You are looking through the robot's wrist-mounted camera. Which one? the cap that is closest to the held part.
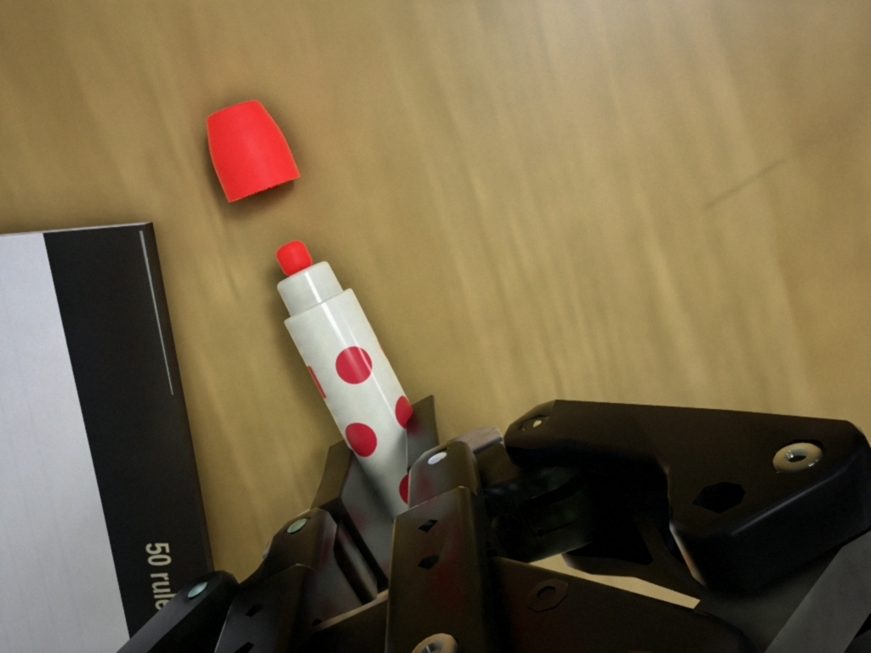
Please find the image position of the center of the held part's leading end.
(286, 244)

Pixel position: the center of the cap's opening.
(264, 189)

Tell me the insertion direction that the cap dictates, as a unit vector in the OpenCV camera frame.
[-0.34, -0.91, -0.23]

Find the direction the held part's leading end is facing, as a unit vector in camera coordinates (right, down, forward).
[-0.44, -0.89, -0.08]

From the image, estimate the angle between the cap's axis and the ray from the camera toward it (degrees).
89

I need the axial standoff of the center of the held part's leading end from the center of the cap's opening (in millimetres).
13

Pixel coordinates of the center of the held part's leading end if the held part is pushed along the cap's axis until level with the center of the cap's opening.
(264, 188)

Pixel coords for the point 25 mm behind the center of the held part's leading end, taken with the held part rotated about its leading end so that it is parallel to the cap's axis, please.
(328, 345)

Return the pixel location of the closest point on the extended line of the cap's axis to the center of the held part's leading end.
(286, 242)

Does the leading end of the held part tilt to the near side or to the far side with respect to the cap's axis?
far side

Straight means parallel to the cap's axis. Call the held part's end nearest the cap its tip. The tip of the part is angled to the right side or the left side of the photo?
It is angled to the left side.

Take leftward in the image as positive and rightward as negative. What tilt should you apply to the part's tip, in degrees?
-5°

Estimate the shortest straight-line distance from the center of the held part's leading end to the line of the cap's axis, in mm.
9
